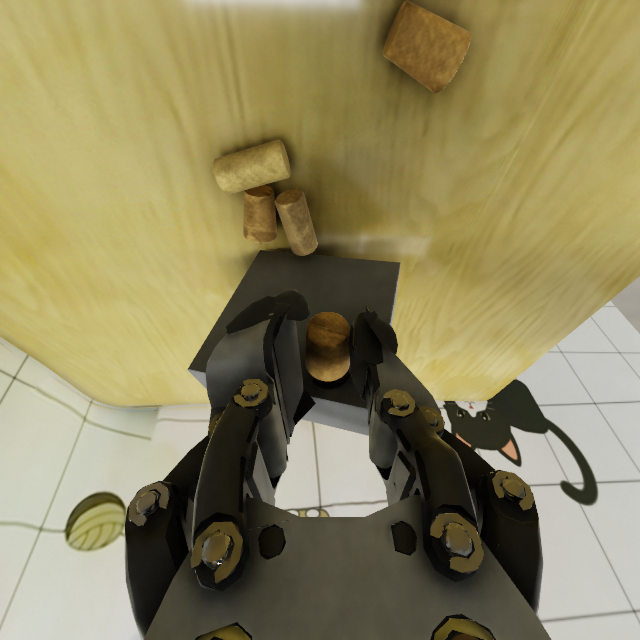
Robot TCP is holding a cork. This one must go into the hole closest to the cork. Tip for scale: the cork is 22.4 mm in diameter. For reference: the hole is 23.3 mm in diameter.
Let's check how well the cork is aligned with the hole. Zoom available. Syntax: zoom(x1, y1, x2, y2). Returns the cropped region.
zoom(280, 280, 410, 410)
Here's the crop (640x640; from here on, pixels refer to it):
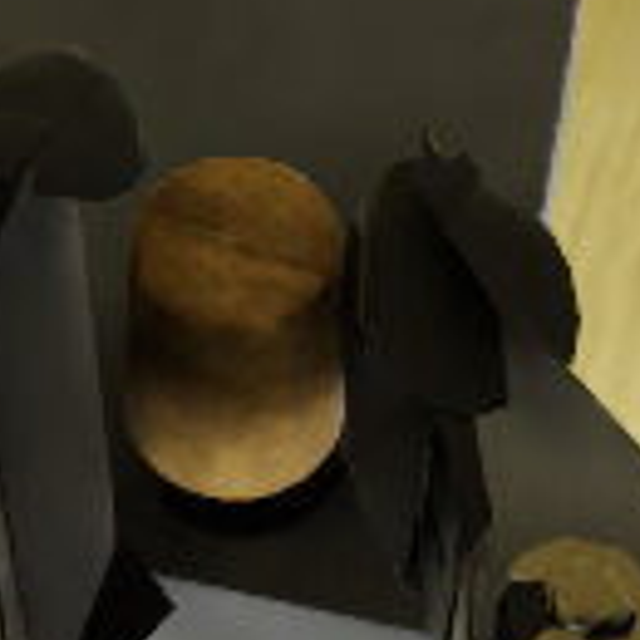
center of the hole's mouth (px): (243, 433)
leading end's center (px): (234, 396)
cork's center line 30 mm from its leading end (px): (235, 242)
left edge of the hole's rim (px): (134, 454)
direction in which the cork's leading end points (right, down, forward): [0.02, 0.55, 0.84]
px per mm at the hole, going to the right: 9.4
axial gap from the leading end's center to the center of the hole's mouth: 7.9 mm
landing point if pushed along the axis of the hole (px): (241, 434)
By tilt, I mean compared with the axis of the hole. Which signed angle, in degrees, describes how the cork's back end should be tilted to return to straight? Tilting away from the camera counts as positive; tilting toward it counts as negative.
+5.6°
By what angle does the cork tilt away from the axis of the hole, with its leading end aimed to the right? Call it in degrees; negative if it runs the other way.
-5.0
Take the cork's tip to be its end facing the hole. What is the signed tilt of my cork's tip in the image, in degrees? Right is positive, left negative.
-5.0°
